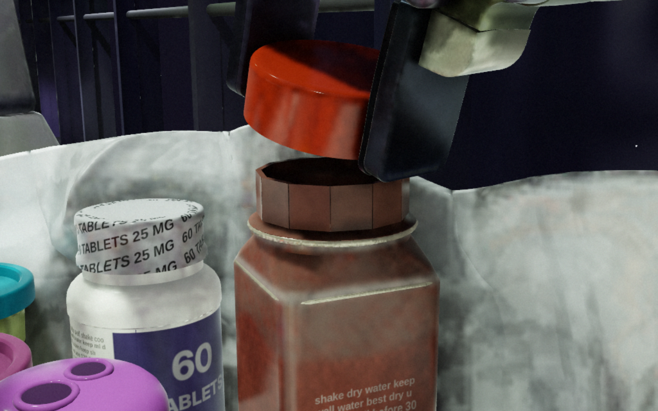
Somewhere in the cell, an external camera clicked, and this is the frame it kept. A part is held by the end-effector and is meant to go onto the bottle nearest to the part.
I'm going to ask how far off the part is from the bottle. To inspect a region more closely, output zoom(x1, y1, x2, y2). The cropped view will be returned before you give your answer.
zoom(210, 0, 530, 320)
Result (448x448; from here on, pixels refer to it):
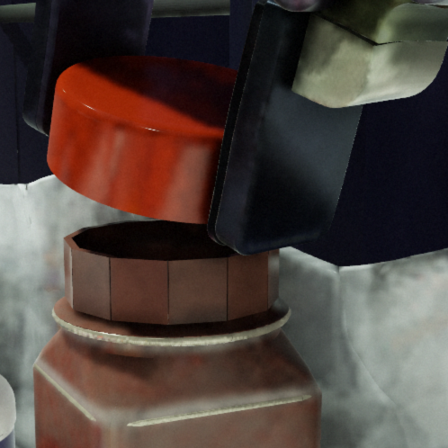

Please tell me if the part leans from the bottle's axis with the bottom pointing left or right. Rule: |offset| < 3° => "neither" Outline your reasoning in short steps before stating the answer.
Bottom at (172, 171)
10 mm back along its center line: (181, 117)
If it were straight, that would be at (172, 113)
The difference has a component of 8.3 px right
At about 5.85 px/mm, that's 8.3 / 5.85 = 1.4 mm
Its rear end leans asin(1.4 / 10) = 8° that way, so its bottom points left
Answer: Left

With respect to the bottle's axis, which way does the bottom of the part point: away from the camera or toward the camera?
Away
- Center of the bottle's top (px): (171, 236)
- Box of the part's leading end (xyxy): [47, 126, 296, 226]
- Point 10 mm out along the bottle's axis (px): (171, 179)
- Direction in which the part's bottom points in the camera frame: [-0.14, 0.87, 0.47]
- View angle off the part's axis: 68°
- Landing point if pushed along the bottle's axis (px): (173, 236)
